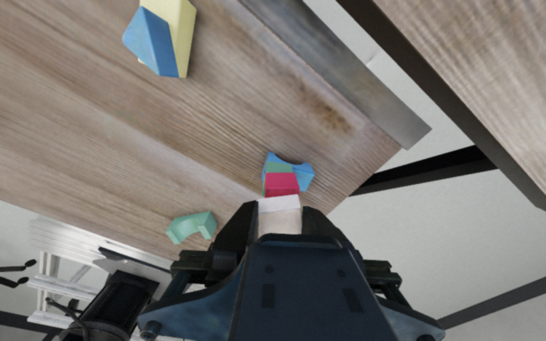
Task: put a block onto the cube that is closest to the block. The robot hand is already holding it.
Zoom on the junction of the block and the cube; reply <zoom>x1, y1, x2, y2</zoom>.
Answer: <zoom>240, 160, 340, 260</zoom>
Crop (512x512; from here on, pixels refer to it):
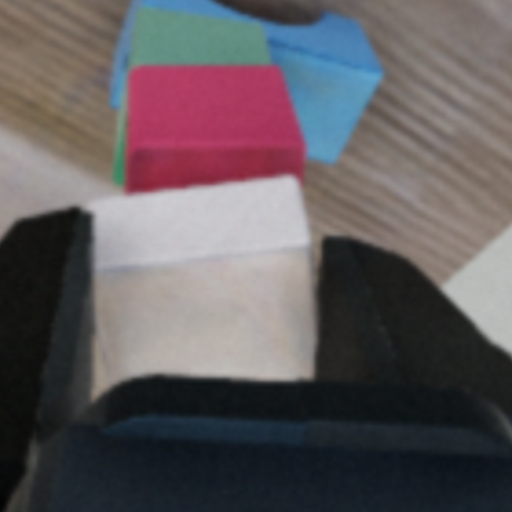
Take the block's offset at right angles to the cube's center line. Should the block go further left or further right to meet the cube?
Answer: right
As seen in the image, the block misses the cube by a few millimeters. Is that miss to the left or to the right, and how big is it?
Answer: To the left, 1.8 mm
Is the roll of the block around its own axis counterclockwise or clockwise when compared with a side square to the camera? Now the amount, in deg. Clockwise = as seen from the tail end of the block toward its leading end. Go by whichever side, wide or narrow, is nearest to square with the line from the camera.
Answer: 6 deg counterclockwise
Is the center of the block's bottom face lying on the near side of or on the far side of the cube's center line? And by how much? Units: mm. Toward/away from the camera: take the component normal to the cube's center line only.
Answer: 4.6 mm to the near side
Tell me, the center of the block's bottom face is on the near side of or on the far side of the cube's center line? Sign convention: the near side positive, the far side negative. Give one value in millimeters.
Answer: 4.6
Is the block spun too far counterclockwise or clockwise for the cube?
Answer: Counterclockwise
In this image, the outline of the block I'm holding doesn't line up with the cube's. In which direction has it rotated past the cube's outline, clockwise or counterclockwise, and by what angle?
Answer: Counterclockwise, 10°.
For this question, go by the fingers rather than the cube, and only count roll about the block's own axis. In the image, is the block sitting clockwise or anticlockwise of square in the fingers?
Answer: anticlockwise
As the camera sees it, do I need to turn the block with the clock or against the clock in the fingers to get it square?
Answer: with
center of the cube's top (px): [212, 219]
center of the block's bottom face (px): [204, 259]
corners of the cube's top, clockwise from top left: [124, 143], [308, 146], [290, 288], [124, 286]
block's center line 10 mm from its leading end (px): [206, 309]
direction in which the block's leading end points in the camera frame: [0.00, -0.49, 0.87]
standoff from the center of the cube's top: 14.9 mm
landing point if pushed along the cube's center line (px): [199, 199]
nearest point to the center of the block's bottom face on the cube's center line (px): [217, 281]
